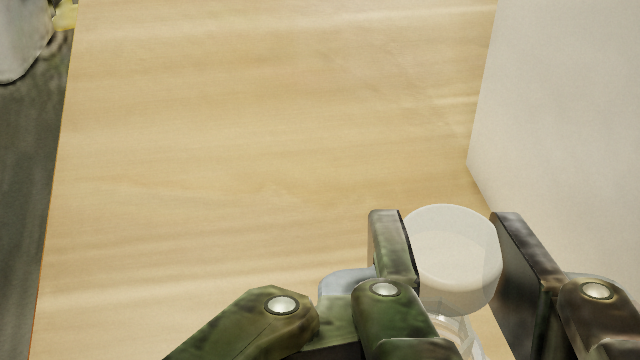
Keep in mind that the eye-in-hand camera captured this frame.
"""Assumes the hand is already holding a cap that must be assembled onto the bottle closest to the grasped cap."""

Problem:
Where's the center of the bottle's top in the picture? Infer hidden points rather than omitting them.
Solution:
(433, 326)
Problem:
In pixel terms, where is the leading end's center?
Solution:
(443, 271)
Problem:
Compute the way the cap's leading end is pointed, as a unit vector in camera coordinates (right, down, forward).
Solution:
[-0.02, 0.70, 0.72]
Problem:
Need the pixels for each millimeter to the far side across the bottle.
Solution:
3.2
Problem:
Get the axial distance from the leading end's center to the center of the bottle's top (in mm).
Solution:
13.9
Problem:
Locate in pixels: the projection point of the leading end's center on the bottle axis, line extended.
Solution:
(441, 289)
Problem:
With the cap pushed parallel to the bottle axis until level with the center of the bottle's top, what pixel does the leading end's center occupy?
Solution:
(436, 308)
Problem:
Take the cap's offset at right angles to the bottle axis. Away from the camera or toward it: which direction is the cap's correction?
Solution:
Toward the camera.
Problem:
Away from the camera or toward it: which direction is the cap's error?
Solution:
Away from the camera.
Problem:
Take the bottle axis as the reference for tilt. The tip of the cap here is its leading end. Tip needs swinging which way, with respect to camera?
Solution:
Toward the camera.
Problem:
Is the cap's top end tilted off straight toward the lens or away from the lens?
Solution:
Toward the lens, 5.1 degrees.
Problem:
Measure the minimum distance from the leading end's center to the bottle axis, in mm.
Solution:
5.7
